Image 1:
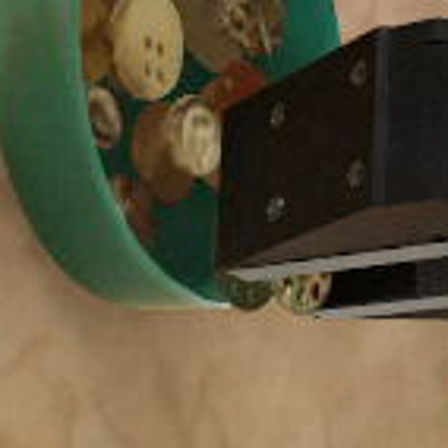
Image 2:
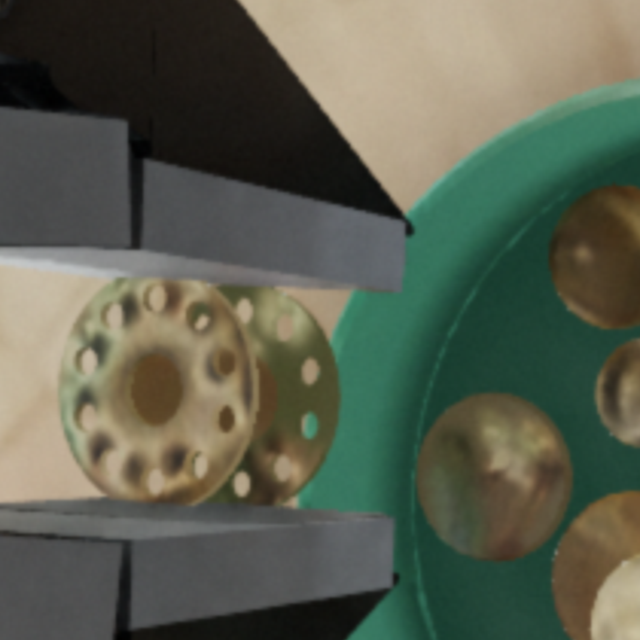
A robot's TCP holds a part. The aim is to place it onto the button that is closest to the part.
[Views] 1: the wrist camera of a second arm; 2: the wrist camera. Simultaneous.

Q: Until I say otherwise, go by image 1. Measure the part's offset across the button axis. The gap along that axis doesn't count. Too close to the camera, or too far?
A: Too close.

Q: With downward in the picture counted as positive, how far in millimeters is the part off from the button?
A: +5.2 mm

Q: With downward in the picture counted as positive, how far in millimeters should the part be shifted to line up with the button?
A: -5.2 mm

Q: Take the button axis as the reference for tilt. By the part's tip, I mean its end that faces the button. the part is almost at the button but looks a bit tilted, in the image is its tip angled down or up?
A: its tip is angled up.
